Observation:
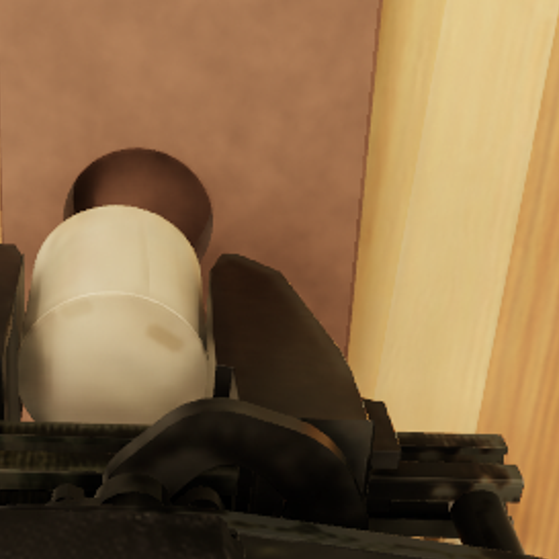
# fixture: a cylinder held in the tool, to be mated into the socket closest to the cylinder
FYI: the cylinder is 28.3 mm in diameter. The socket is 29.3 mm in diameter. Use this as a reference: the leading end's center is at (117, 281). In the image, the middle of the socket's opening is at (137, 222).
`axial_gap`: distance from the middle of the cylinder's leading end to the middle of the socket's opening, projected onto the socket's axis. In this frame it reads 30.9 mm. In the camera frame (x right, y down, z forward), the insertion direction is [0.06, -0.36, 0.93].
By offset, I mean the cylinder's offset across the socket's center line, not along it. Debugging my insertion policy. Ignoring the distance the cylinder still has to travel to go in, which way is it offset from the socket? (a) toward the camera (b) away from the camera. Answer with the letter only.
b
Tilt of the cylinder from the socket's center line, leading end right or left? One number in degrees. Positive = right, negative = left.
-4.3
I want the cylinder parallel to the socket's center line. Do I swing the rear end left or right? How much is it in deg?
left, 4.3 deg
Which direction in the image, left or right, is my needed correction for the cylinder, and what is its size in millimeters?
Right, 1.5 mm
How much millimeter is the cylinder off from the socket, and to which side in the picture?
1.5 mm to the left
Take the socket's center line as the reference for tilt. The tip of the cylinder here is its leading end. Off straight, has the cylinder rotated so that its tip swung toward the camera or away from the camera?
Toward the camera
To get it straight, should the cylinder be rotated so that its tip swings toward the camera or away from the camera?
Away from the camera
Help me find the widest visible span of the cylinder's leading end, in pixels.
167 px
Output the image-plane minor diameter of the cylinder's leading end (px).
147 px
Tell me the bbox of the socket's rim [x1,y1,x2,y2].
[62, 148, 212, 293]
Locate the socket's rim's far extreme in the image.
(123, 292)
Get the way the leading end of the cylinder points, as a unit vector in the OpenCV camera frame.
[0.01, -0.51, 0.86]
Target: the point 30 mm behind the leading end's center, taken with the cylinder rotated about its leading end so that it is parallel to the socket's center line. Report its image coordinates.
(102, 348)
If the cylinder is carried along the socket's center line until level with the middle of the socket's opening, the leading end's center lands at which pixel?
(127, 230)
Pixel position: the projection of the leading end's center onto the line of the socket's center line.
(128, 271)
